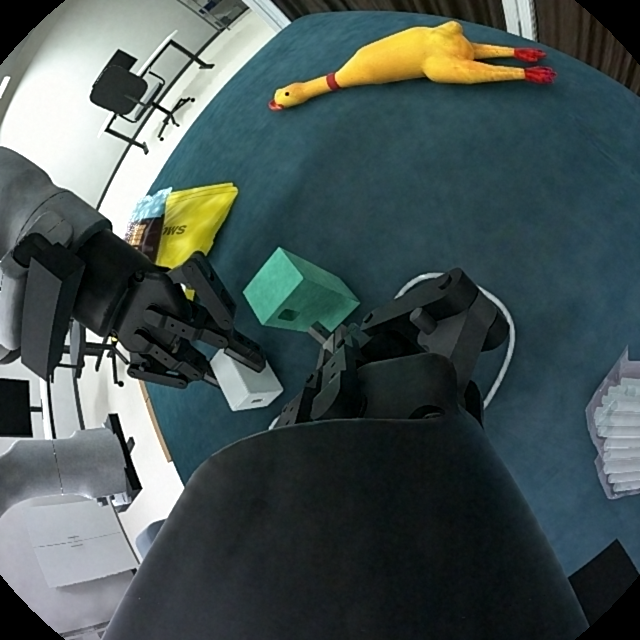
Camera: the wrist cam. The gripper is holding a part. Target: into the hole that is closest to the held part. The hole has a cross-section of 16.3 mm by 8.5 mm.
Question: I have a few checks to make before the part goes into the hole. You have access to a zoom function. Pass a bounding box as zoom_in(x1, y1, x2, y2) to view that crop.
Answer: zoom_in(260, 270, 360, 370)
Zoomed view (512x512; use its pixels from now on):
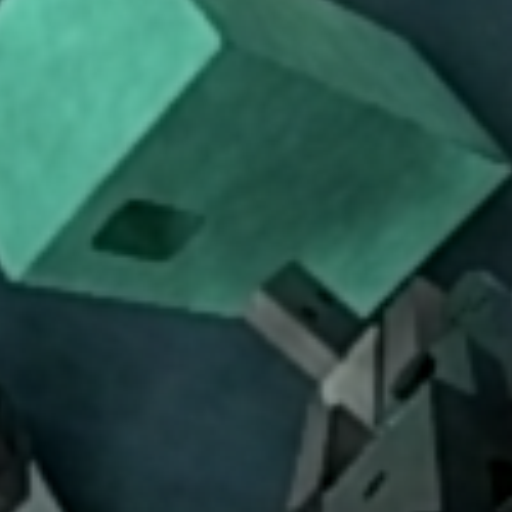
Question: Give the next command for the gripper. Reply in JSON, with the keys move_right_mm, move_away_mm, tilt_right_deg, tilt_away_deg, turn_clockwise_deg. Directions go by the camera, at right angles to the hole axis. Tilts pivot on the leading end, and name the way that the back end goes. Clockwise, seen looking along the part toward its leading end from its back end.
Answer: {"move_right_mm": -7.6, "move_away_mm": 0.7, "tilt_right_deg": -14, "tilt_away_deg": -22, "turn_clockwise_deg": 6}
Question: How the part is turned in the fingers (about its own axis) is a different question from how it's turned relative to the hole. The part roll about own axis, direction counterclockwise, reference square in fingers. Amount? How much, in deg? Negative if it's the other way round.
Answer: 9
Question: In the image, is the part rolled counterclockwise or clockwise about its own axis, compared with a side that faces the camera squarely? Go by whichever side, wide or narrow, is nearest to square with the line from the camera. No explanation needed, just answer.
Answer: Counterclockwise
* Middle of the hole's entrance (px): [148, 232]
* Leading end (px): [266, 285]
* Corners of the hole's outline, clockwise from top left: [127, 196], [212, 217], [168, 264], [82, 247]
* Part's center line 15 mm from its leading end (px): [367, 372]
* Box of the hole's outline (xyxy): [82, 196, 212, 264]
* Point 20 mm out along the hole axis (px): [236, 360]
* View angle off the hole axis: 59°
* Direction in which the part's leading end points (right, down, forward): [-0.76, -0.65, 0.06]
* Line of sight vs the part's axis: 86°
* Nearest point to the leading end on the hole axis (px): [212, 325]
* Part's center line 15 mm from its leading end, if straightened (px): [338, 386]
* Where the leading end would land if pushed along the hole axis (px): [200, 192]
